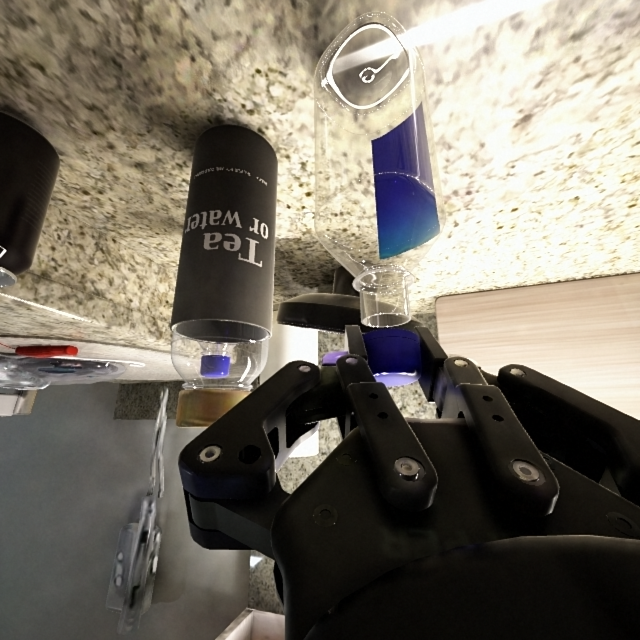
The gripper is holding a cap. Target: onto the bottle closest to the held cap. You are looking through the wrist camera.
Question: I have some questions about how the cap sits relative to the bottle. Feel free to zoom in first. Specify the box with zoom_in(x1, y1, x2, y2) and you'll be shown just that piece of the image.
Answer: zoom_in(310, 270, 430, 390)
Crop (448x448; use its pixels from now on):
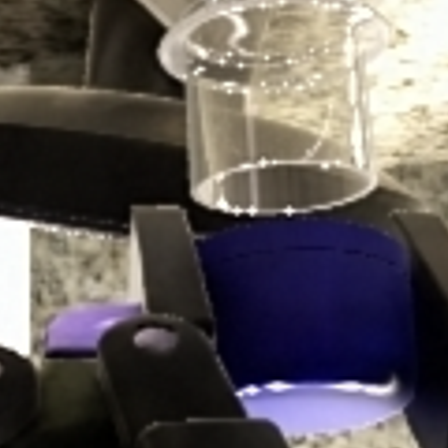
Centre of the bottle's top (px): (283, 188)
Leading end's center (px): (290, 264)
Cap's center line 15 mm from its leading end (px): (298, 373)
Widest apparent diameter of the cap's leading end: 230 px
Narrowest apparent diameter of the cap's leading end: 86 px
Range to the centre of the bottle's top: 16.8 cm
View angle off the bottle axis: 73.2°
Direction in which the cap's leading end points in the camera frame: [0.02, -0.90, 0.44]
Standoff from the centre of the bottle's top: 11.1 mm
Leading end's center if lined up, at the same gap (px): (288, 267)
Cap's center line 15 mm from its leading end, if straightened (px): (298, 377)
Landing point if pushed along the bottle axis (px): (284, 184)
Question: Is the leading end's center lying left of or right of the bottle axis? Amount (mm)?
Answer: Right, 0.2 mm
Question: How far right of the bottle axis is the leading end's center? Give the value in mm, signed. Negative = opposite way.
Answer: +0.2
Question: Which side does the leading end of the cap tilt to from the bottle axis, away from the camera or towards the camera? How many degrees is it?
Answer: Away, 9.0°
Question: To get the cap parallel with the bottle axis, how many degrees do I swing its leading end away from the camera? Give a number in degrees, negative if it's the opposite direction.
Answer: -9.0
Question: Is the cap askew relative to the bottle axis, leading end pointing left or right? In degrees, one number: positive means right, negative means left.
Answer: 0.0
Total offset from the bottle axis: 1.7 mm
